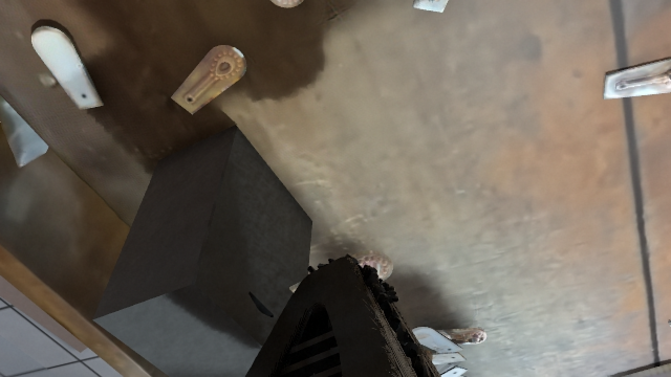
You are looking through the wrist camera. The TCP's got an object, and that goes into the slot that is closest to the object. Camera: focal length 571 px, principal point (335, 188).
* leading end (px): (298, 296)
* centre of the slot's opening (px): (261, 307)
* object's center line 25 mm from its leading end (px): (379, 264)
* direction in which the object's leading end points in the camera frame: [-0.84, 0.40, 0.38]
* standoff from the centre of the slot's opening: 13.4 mm
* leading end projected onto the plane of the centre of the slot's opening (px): (257, 309)
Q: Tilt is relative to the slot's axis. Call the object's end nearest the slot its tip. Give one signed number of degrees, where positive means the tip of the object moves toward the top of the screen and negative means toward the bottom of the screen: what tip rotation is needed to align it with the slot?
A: 3
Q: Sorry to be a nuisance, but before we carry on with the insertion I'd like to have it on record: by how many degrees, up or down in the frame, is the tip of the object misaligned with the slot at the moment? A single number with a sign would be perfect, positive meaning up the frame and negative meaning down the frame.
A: -3°
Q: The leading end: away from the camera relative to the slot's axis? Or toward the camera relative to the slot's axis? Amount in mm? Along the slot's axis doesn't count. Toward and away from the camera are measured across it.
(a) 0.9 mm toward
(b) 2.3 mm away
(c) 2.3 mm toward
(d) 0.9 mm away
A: c
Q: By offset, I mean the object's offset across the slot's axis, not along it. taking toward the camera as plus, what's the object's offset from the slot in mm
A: +2.3 mm
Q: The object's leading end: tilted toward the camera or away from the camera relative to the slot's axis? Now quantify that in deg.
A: away, 3°
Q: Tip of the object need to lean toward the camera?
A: Yes
